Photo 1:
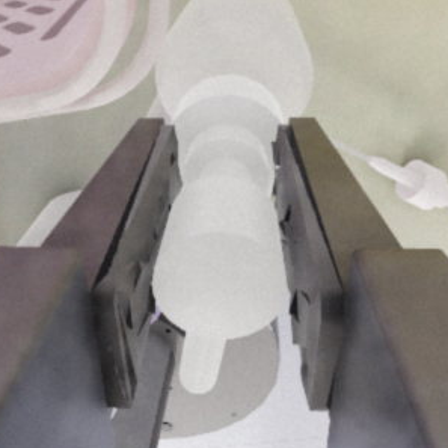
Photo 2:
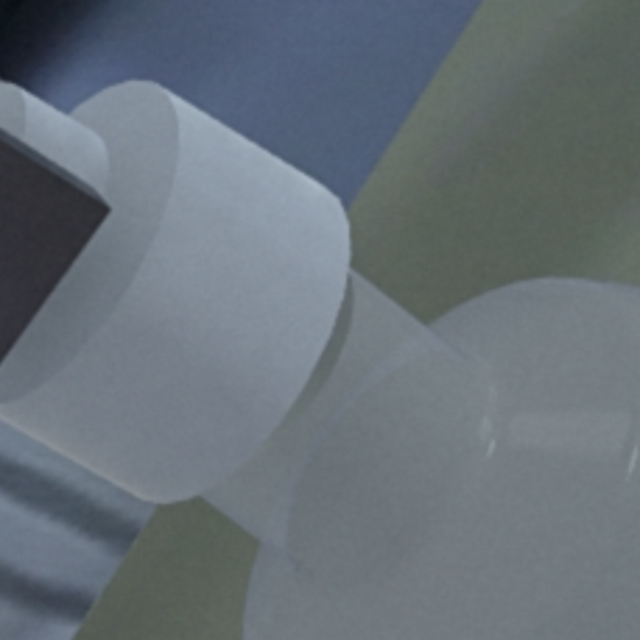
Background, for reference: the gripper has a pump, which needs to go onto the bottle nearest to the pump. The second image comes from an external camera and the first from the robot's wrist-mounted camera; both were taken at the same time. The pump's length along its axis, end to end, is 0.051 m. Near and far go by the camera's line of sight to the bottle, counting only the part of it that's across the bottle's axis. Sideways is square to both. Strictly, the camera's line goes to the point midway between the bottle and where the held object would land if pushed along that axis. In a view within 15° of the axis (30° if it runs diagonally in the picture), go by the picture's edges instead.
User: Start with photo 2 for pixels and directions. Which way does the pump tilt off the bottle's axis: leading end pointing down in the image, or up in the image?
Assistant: Up

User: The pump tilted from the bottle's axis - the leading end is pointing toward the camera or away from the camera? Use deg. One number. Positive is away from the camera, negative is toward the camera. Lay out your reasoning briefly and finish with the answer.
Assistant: If it were straight, the pump would be seen about 60° from end-on
It's seen about 62° from end-on
Its tail end leans 62 - 60 = 2° away from the camera, so its leading end points toward the camera
Answer: -2

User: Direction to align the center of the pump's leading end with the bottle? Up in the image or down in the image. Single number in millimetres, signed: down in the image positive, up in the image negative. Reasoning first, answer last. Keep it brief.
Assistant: Leading end at (236, 345), bottle at (384, 466)
Gap along the axis ≈ 15.5 mm
Pushed straight on, it lands at (388, 461)
Its miss has a component of 6.3 px up in the image
Scale that way ≈ 14.2 px/mm
Offset = 6.3 / 14.2 = 0.4 mm
Answer: 0.4

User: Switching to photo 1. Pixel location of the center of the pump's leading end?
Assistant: (228, 126)

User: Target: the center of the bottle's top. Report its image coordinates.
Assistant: (231, 97)

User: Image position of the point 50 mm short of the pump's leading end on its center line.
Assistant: (215, 297)

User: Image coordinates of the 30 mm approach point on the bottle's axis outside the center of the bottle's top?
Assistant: (225, 159)

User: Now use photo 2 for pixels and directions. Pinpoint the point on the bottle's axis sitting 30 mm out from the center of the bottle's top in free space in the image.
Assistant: (84, 237)

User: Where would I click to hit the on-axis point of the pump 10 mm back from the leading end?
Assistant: (127, 275)

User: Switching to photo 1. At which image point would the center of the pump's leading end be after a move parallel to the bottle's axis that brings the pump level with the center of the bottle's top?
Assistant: (231, 99)
